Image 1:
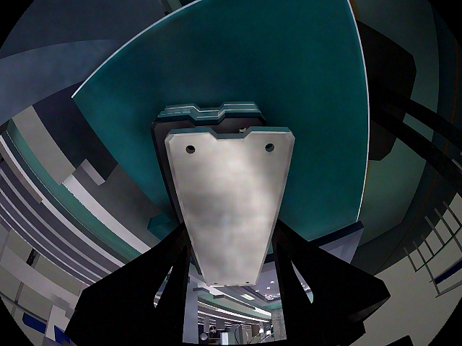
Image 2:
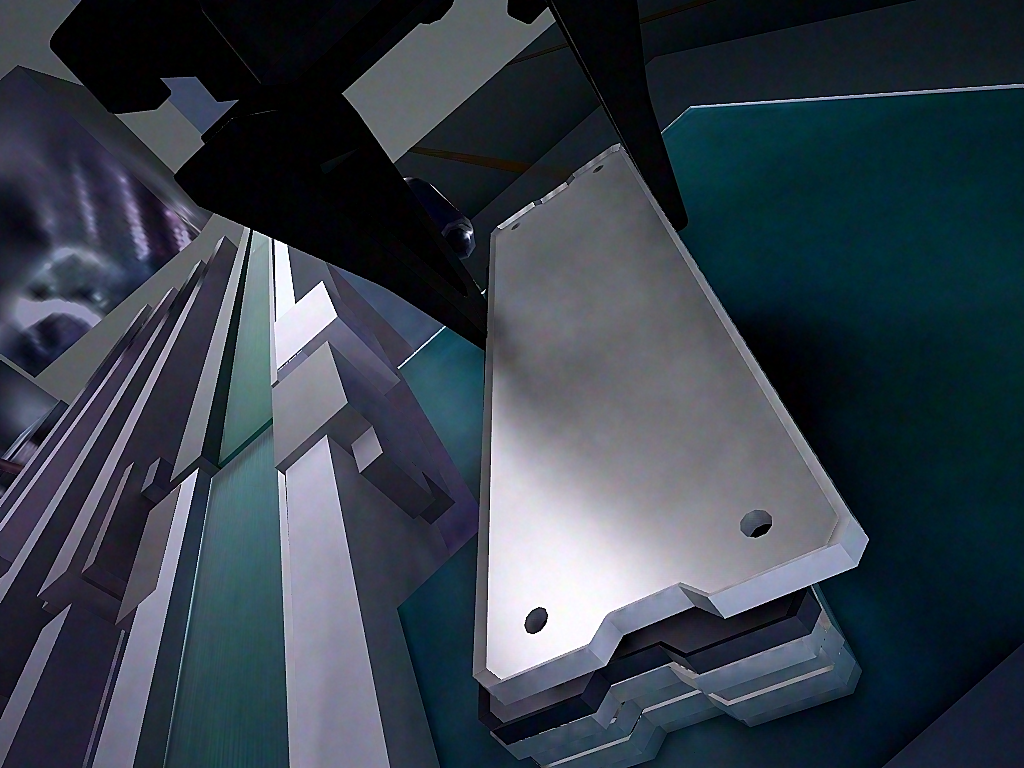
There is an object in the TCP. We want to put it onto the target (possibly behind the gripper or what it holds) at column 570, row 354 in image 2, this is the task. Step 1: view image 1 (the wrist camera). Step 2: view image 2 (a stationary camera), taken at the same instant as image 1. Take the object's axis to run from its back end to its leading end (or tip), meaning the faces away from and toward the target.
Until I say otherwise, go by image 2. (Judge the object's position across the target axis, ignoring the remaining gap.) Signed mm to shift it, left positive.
8.6 mm
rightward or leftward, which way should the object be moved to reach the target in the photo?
leftward
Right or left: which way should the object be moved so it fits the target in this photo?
left
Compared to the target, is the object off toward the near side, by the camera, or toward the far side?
Toward the near side, 4.2 mm.
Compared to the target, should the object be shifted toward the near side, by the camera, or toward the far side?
Toward the far side, 4.2 mm.
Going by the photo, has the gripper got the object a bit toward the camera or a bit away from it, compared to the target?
A bit toward the camera, 4.2 mm.
